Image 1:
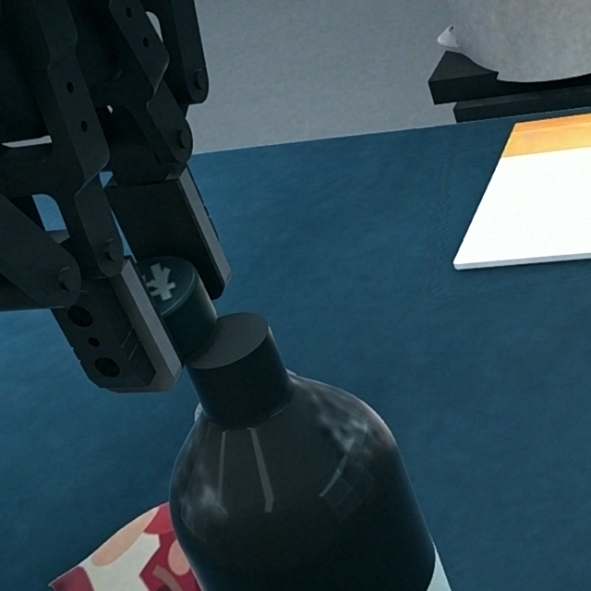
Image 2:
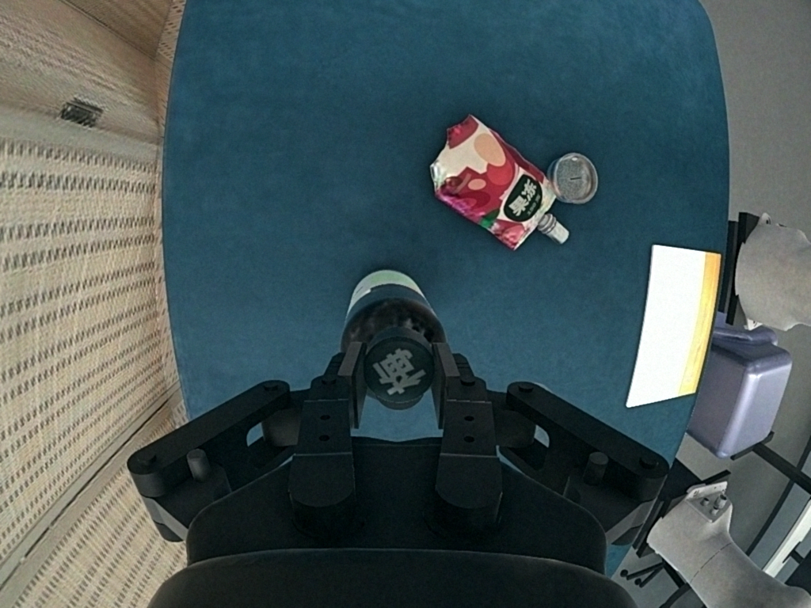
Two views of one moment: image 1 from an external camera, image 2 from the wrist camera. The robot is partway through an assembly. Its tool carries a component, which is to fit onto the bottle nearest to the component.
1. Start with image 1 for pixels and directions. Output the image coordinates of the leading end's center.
(163,334)

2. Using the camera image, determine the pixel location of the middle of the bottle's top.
(223,340)

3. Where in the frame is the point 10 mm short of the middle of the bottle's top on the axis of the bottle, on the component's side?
(210,308)

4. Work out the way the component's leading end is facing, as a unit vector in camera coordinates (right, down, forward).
[0.32, 0.77, 0.56]

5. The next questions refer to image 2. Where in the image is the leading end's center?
(399,358)

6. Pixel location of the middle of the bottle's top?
(399,388)

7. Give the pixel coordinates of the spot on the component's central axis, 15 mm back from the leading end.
(398,372)

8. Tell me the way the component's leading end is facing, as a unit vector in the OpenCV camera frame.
[0.00, -0.25, 0.97]

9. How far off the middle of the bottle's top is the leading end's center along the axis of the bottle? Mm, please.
3 mm

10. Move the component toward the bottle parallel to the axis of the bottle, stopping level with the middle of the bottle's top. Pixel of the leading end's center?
(398,355)

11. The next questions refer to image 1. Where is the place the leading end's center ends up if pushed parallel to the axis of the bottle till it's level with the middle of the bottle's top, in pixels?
(167,344)

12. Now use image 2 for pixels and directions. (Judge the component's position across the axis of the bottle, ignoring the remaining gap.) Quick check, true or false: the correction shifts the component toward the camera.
False

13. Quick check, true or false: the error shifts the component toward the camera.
True

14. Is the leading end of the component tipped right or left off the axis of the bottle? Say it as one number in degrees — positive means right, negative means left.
5

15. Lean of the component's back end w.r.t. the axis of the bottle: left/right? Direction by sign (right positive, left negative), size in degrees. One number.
-5

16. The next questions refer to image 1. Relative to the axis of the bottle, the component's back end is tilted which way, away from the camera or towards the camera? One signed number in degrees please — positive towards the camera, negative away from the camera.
4

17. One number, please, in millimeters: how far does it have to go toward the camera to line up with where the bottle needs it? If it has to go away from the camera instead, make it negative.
+9 mm

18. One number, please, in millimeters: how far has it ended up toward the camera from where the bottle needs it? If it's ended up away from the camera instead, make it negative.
-9 mm
